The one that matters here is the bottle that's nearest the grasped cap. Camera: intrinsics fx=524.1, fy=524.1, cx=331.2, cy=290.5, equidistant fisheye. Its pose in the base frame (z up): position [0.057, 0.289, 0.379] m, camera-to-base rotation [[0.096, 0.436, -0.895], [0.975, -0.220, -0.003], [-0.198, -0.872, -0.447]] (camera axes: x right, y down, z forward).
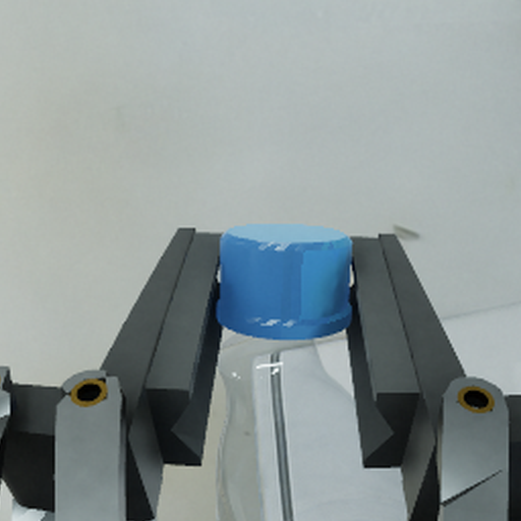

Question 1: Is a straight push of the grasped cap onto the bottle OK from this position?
Not yet. Swing the grasped cap's rear end 17° left and 8° closer to the camera, pivoting on its leading end. Shift the grasped cap 6.9 mm left and 2.8 mm farther from the camera. Then slide it straight on.
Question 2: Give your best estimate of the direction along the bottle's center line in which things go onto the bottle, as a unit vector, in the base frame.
[0.00, 0.00, -1.00]
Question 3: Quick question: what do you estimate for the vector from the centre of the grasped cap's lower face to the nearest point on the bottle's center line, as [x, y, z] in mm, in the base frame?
[-1.7, -7.2, 0.0]
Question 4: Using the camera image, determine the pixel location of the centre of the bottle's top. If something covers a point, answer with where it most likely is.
(264, 346)
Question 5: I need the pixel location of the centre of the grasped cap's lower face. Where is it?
(283, 316)
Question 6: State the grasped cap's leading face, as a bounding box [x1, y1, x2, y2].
[216, 297, 350, 340]
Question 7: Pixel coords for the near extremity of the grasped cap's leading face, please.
(296, 340)
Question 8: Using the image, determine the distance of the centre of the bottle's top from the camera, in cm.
13.4 cm
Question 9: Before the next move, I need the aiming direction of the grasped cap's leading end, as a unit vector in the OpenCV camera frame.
[-0.05, 0.96, 0.26]
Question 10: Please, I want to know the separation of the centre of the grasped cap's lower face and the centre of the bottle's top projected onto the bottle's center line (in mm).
8.1 mm
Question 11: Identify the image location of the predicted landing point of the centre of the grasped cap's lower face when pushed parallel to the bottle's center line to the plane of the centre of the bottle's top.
(291, 344)
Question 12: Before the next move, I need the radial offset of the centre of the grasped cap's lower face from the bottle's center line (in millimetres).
7.5 mm
